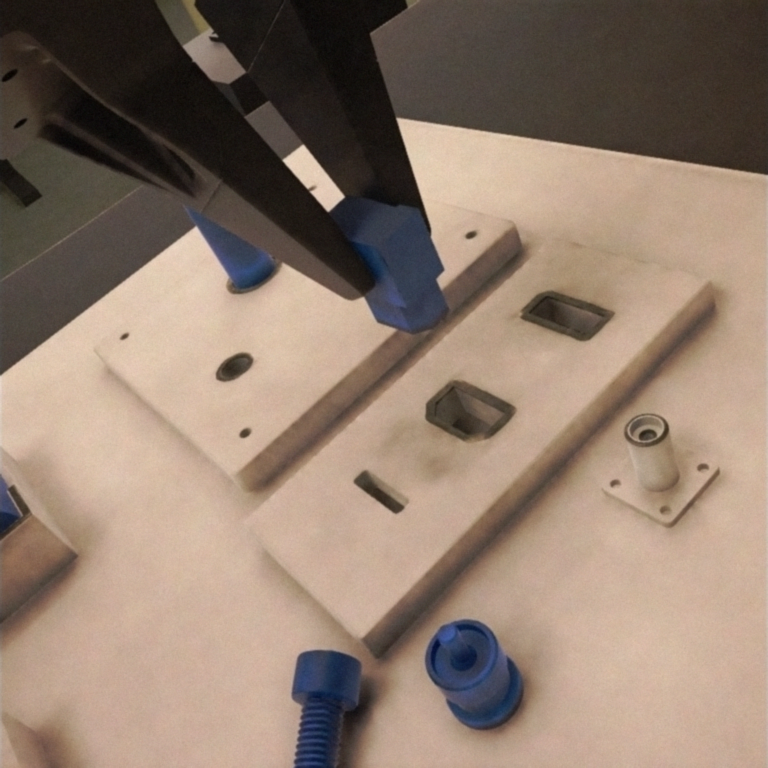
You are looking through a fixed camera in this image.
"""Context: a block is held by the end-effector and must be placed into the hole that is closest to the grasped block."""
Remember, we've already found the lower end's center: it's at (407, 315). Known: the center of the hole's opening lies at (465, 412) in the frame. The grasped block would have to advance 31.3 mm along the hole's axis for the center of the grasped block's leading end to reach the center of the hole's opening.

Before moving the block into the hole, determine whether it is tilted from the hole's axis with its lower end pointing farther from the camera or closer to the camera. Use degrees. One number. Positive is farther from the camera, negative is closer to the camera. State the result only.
1
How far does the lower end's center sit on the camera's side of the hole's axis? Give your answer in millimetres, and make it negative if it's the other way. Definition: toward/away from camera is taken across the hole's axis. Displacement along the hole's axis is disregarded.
-2
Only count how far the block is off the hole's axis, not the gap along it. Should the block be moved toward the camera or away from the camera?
toward the camera
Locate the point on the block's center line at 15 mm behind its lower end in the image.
(382, 261)
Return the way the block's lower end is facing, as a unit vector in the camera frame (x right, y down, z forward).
[0.37, 0.67, 0.64]
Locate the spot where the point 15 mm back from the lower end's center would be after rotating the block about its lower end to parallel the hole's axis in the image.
(381, 260)
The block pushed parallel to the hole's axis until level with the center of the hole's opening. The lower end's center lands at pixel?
(454, 412)
